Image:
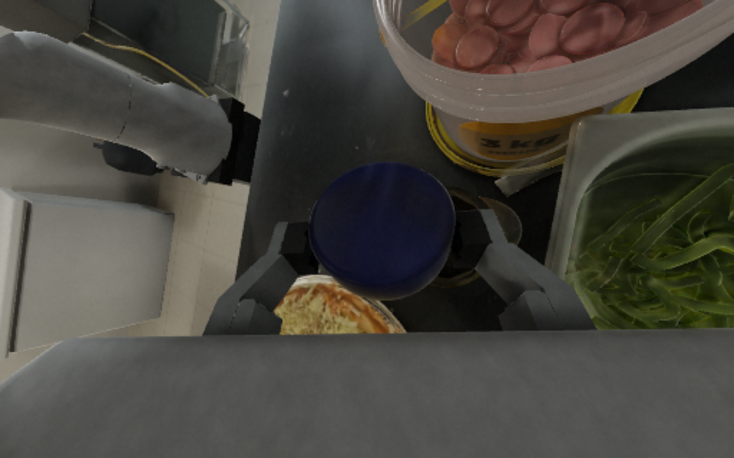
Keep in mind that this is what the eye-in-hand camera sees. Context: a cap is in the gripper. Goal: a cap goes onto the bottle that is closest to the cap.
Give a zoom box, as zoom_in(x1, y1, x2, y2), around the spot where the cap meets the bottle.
zoom_in(240, 130, 510, 400)
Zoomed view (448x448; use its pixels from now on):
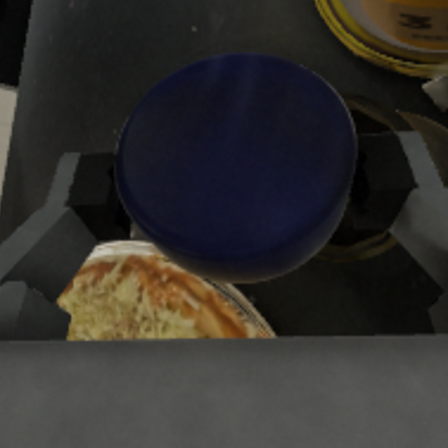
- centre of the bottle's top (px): (324, 175)
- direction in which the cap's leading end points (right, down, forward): [0.18, 0.50, 0.85]
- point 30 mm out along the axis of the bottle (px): (300, 172)
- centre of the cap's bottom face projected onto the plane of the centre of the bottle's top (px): (265, 178)
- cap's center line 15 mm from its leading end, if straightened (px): (213, 176)
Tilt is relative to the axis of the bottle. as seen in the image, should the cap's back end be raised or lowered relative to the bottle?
it should be lowered.
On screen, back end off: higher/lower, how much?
Higher, 27°
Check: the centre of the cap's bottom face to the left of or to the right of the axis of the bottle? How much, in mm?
left, 19 mm
